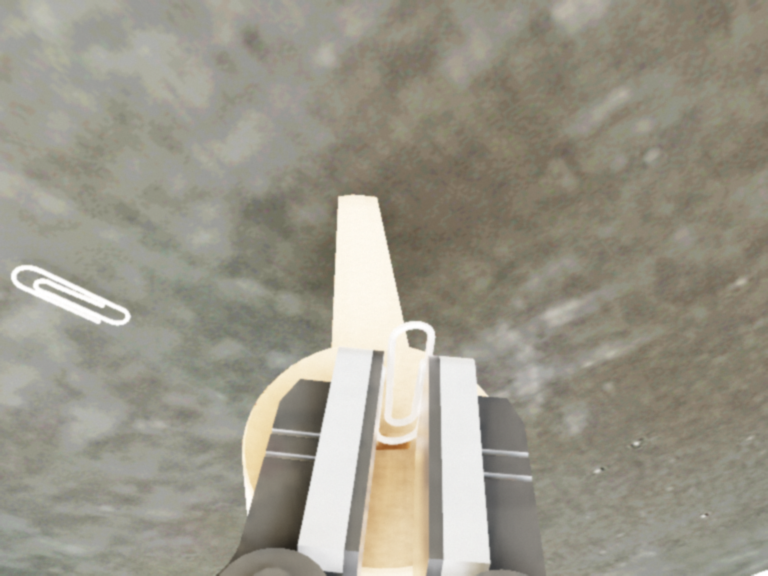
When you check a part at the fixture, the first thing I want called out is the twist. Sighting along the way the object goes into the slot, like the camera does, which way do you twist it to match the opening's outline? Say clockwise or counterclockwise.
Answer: clockwise
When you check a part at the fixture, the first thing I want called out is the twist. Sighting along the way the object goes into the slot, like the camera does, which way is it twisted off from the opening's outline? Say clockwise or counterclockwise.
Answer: counterclockwise
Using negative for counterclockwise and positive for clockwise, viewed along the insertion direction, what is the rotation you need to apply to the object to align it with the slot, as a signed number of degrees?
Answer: +5°
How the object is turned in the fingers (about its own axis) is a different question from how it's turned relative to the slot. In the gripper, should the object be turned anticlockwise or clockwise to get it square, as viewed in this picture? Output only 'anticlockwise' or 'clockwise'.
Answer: clockwise
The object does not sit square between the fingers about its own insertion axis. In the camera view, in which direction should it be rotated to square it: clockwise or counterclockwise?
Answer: Clockwise
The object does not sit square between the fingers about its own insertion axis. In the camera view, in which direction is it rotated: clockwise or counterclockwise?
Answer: Counterclockwise
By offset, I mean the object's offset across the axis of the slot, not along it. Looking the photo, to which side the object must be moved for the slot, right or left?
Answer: Left
